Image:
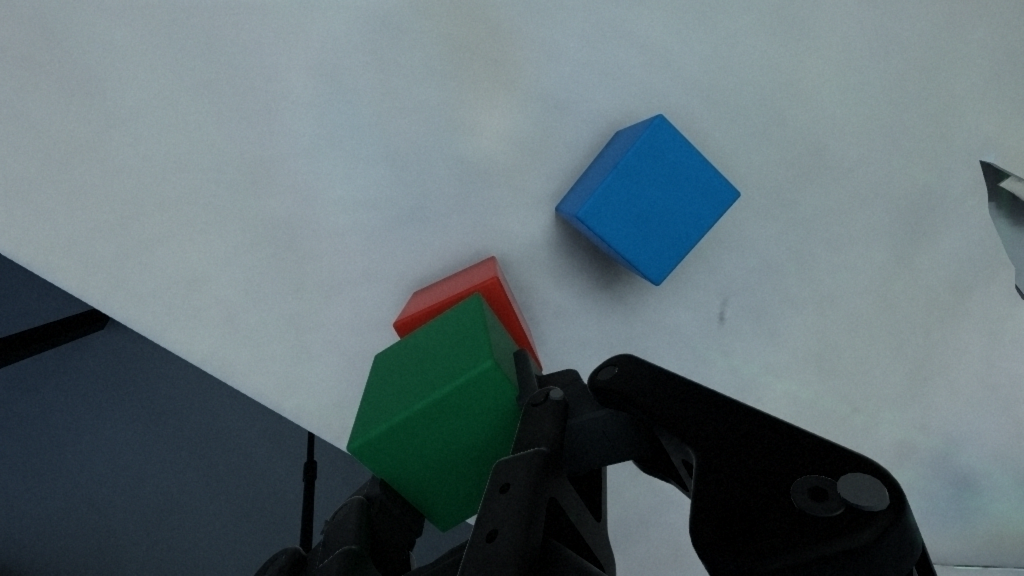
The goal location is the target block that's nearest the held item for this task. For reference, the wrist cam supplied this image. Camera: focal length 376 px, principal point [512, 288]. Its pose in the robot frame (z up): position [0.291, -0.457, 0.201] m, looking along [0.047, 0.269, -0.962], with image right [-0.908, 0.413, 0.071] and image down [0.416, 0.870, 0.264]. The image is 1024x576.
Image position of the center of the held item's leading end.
[459, 364]
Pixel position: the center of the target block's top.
[470, 349]
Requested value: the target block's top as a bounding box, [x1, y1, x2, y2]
[390, 275, 544, 417]
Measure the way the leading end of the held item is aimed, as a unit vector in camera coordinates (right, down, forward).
[-0.16, -0.38, 0.91]
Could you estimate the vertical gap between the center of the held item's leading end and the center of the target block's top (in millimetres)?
4.6
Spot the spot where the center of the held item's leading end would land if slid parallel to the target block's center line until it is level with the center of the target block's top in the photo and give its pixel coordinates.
[460, 359]
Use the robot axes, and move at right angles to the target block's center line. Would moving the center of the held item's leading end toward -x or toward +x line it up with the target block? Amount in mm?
5.9 mm -x
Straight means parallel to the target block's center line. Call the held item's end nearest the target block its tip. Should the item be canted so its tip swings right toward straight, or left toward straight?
Right
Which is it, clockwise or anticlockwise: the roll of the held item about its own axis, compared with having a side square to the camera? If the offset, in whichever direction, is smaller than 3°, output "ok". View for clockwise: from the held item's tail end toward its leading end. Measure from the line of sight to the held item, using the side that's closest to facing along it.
Anticlockwise
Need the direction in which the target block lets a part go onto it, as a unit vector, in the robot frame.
[0.00, 0.00, -1.00]
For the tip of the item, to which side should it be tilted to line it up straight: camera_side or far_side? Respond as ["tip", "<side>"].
["tip", "far_side"]
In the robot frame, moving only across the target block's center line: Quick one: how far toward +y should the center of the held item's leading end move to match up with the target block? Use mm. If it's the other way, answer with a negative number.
-2.2
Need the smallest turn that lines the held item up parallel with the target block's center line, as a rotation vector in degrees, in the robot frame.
[9, 2, 0]
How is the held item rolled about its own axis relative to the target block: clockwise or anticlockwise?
Anticlockwise
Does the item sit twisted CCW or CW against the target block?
It sits twisted 7.1° CCW.
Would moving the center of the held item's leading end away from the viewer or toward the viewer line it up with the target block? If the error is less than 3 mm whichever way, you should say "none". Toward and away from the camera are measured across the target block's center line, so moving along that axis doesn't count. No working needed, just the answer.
Toward
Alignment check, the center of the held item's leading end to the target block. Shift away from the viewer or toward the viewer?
Toward
